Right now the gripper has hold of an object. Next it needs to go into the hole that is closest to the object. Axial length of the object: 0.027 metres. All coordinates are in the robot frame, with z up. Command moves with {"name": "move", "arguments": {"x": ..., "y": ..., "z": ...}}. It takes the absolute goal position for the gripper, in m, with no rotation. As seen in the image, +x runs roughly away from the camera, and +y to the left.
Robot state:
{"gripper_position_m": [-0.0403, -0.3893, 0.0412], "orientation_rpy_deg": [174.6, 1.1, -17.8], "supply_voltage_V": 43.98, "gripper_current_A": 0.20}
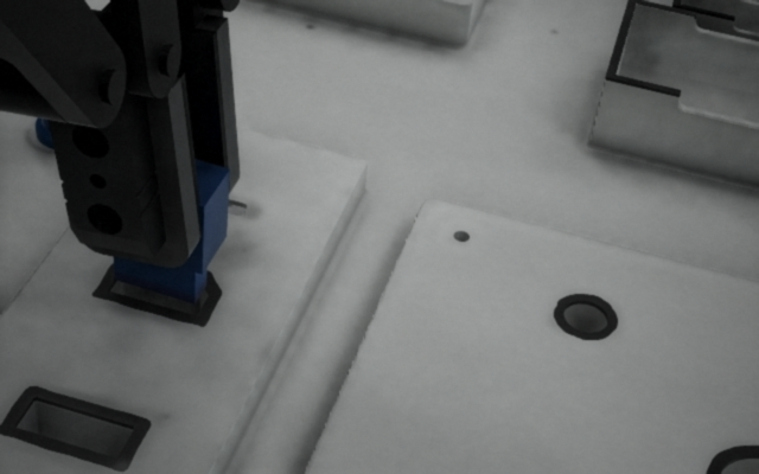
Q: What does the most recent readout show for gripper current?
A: 0.20 A
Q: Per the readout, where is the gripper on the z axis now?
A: 0.0412 m
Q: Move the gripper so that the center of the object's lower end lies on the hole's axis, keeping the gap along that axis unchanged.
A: {"name": "move", "arguments": {"x": -0.0400, "y": -0.3894, "z": 0.0412}}
